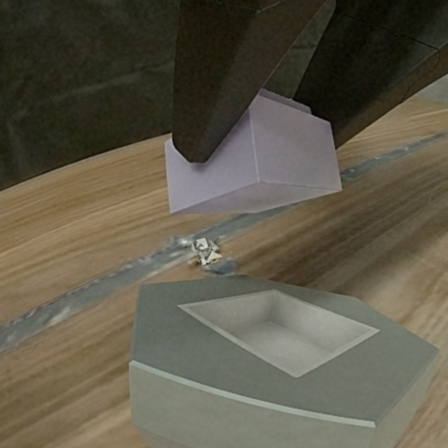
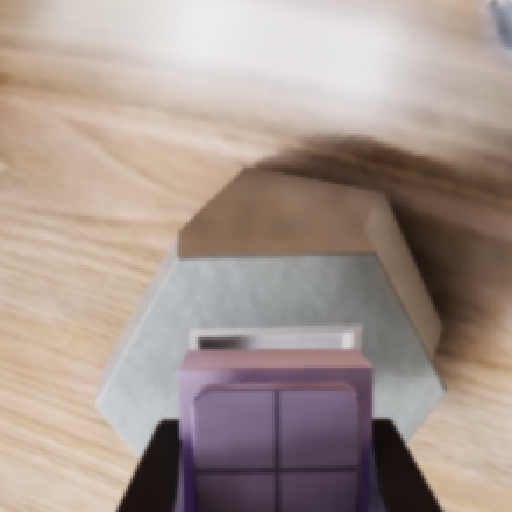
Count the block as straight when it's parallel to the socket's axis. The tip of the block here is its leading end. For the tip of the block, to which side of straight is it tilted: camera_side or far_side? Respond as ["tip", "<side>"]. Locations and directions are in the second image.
["tip", "far_side"]

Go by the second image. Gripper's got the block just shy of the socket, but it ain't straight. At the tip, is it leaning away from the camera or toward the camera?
Away

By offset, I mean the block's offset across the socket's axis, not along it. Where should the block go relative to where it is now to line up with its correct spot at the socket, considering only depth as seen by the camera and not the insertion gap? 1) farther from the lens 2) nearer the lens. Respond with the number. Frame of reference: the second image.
1

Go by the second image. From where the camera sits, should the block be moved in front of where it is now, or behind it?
behind

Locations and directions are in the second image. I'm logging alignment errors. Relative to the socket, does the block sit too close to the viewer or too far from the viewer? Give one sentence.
It sits too close to the viewer.

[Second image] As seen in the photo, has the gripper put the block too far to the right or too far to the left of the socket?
It has put it too far to the left.

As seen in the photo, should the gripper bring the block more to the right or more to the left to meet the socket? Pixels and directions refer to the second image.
It should bring it more to the right.
